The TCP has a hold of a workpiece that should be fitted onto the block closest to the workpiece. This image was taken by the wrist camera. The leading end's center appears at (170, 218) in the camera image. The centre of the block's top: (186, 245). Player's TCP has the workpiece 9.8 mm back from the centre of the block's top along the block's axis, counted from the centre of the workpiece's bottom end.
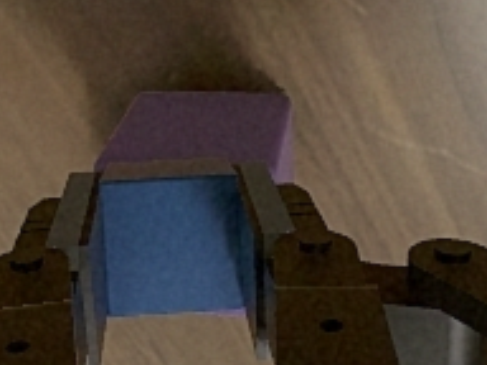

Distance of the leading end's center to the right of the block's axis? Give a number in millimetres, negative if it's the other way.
-5
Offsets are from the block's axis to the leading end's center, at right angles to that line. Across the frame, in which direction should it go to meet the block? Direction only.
right
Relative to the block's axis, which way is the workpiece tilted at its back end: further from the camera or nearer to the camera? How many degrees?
nearer, 25 deg
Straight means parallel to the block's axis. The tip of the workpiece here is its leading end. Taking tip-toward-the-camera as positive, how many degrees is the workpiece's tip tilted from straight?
-25 degrees
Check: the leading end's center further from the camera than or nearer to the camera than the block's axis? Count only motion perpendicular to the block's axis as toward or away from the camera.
nearer
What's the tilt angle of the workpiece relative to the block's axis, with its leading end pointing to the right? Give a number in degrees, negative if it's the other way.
-6
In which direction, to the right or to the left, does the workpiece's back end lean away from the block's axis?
right
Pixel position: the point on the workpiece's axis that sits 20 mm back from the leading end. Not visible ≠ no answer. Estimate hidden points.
(171, 240)
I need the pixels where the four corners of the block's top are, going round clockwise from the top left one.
(91, 164), (273, 170), (277, 322), (112, 309)
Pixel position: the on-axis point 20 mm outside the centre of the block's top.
(167, 300)
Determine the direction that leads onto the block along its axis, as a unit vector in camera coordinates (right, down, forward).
[0.20, -0.44, 0.88]
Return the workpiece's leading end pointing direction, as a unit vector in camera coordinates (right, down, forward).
[-0.04, -0.09, 1.00]
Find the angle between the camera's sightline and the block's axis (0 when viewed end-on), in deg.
37 deg
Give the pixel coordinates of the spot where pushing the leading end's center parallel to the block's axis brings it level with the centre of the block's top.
(180, 194)
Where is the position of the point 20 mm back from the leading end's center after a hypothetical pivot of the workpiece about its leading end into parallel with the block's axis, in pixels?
(147, 275)
